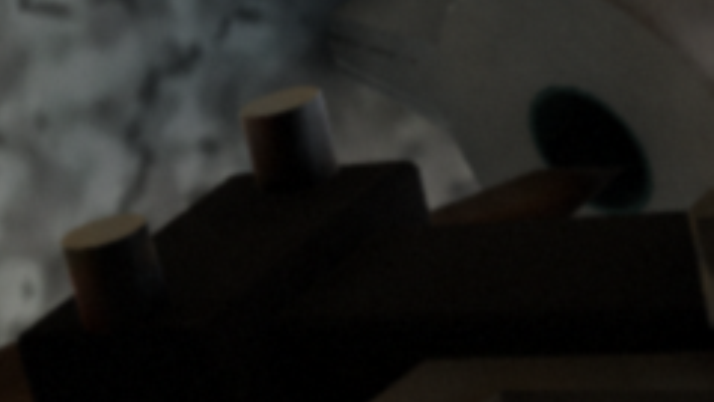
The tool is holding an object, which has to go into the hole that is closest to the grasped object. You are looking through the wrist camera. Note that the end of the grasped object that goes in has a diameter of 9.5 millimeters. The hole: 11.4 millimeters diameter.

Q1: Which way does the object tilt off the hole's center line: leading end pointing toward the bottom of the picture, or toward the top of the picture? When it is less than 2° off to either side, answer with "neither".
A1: down
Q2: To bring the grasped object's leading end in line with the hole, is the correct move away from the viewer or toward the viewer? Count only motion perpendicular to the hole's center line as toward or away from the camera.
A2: away
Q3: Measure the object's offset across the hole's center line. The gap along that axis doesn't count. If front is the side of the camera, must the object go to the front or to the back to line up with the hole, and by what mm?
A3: To the back, 4.6 mm.
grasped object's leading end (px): (626, 167)
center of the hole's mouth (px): (589, 151)
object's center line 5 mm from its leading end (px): (570, 189)
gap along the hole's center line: 1.3 mm
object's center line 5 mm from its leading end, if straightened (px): (579, 201)
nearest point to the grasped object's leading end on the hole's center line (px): (577, 159)
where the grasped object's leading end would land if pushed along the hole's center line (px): (638, 158)
